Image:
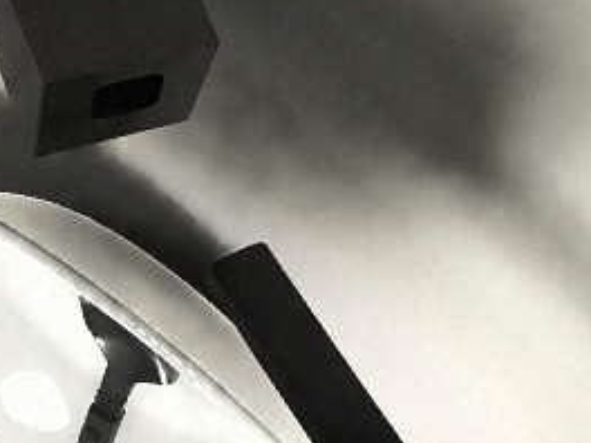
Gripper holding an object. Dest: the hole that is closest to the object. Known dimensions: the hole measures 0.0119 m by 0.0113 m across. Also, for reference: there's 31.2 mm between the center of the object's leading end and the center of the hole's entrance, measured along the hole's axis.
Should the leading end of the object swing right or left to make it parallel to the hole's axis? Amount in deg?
10 degrees right
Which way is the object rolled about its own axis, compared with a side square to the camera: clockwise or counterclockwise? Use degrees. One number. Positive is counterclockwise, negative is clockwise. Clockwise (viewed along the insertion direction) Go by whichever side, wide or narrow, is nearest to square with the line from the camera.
-19
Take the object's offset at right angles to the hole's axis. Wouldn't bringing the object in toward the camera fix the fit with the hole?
No
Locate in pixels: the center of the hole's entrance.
(127, 97)
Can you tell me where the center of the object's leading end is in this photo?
(233, 258)
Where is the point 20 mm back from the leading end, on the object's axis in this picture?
(305, 367)
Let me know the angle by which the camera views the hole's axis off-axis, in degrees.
65
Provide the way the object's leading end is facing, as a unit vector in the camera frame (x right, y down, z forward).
[-0.55, -0.82, 0.17]
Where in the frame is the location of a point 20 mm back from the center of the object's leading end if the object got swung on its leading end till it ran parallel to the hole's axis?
(284, 379)
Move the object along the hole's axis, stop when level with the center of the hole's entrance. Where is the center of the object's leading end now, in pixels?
(157, 77)
